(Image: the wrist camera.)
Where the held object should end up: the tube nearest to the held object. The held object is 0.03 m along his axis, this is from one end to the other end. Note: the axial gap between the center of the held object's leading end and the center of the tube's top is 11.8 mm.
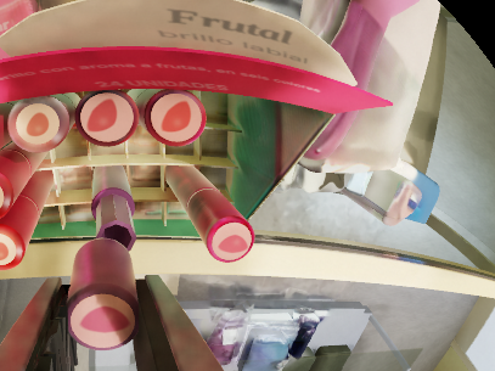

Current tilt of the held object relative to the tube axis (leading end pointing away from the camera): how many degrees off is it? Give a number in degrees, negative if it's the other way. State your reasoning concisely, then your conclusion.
If it were straight, the held object would be seen about 30° from end-on
It's seen about 24° from end-on
Its rear end leans 30 - 24 = 6° towards the camera, so its leading end points away from the camera
=> 6
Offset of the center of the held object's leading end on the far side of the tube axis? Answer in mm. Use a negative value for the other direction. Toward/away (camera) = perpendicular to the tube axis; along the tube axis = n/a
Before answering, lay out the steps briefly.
Leading end at [103, 264], tube at [116, 238]
Gap along the axis ≈ 11.8 mm
Pushed straight on, it lands at [102, 246]
Its miss has a component of 7.1 px away from the camera
Scale that way ≈ 2.76 px/mm
Offset = 7.1 / 2.76 = 2.6 mm
=> 2.6
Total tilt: 6°
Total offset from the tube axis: 5.2 mm
